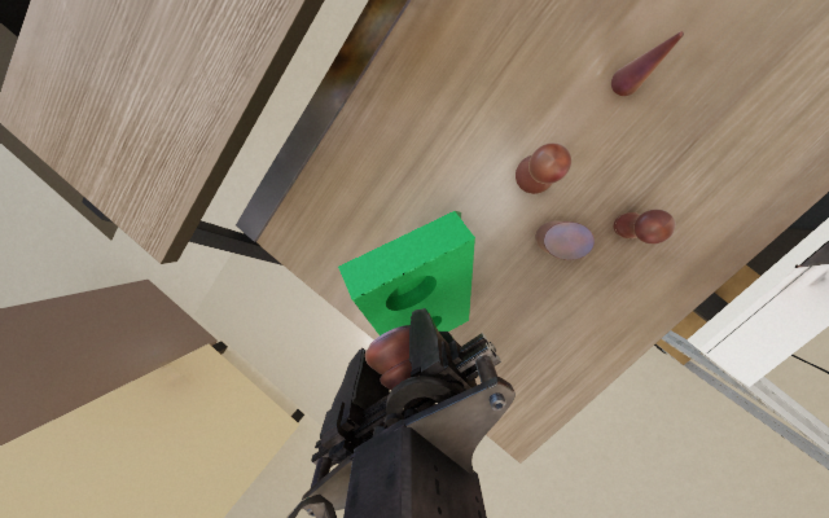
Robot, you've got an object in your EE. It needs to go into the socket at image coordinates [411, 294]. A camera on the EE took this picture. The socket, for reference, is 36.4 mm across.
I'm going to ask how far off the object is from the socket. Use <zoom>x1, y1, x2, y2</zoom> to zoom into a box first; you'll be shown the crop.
<zoom>240, 230, 480, 470</zoom>
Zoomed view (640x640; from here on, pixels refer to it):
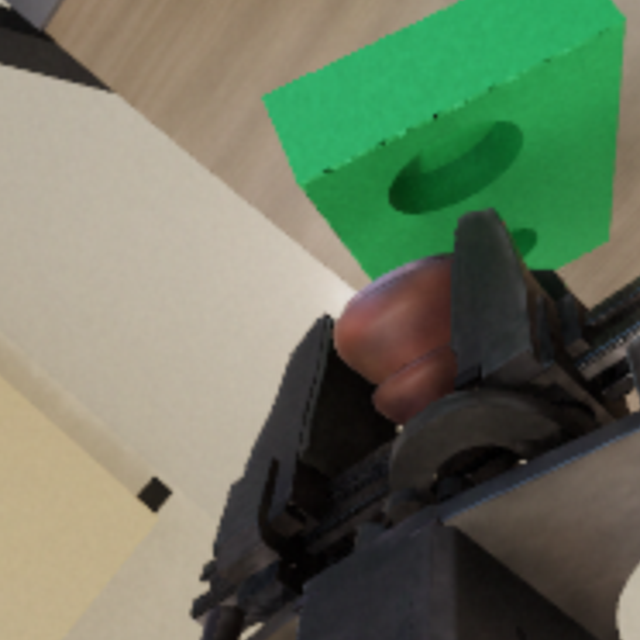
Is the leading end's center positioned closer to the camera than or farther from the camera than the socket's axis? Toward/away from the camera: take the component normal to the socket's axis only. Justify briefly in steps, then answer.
Leading end at [402, 286], socket at [457, 169]
Gap along the axis ≈ 23.9 mm
Pushed straight in, it lands at [360, 194]
Its miss has a component of 23.3 px closer to the camera
Scale that way ≈ 1.9 px/mm
Offset = 23.3 / 1.9 = 12.3 mm
So: closer
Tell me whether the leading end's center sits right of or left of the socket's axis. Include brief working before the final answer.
Leading end at [402, 286], socket at [457, 169]
Gap along the axis ≈ 23.9 mm
Pushed straight in, it lands at [360, 194]
Its miss has a component of 98.0 px left
Scale that way ≈ 4.29 px/mm
Offset = 98.0 / 4.29 = 22.8 mm
So: left
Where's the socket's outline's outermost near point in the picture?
[445, 136]
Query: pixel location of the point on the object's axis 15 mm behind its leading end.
[431, 353]
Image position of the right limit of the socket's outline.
[523, 135]
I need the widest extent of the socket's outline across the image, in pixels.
151
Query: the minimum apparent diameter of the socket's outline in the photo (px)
65
